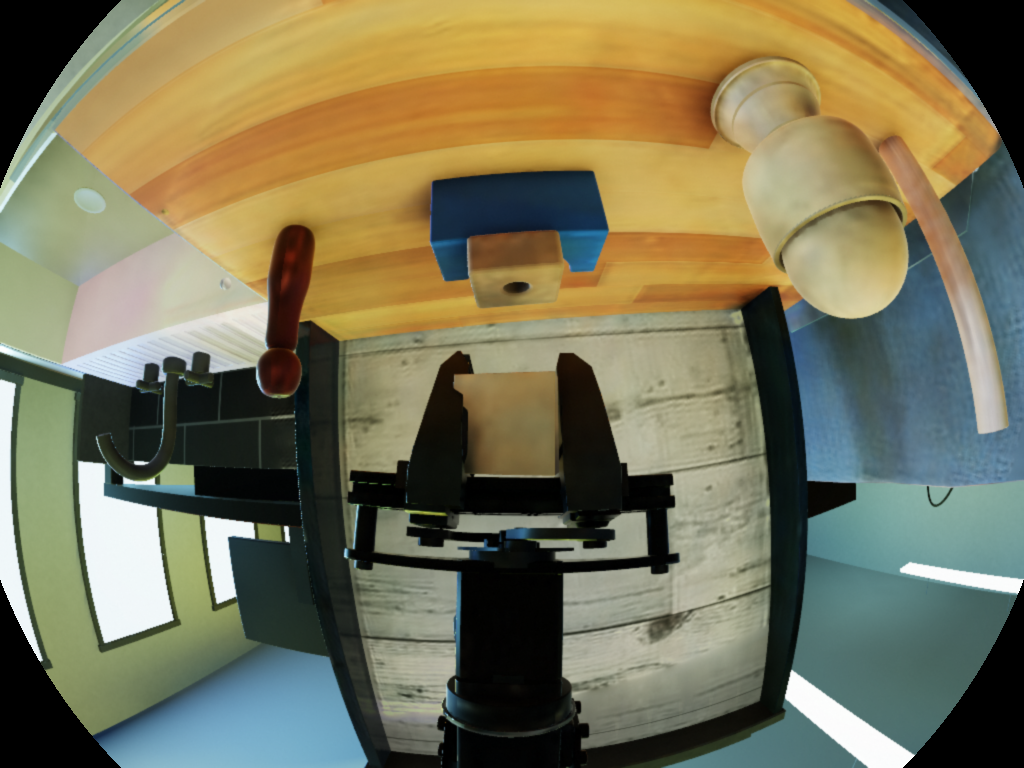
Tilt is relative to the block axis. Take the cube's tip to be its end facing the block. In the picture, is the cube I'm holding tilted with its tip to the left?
No
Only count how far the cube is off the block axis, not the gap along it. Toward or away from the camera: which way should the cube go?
Toward the camera
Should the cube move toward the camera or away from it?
toward
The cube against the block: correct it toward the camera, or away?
toward the camera
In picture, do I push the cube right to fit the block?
Yes
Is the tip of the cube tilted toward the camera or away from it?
toward
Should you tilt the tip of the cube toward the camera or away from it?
away
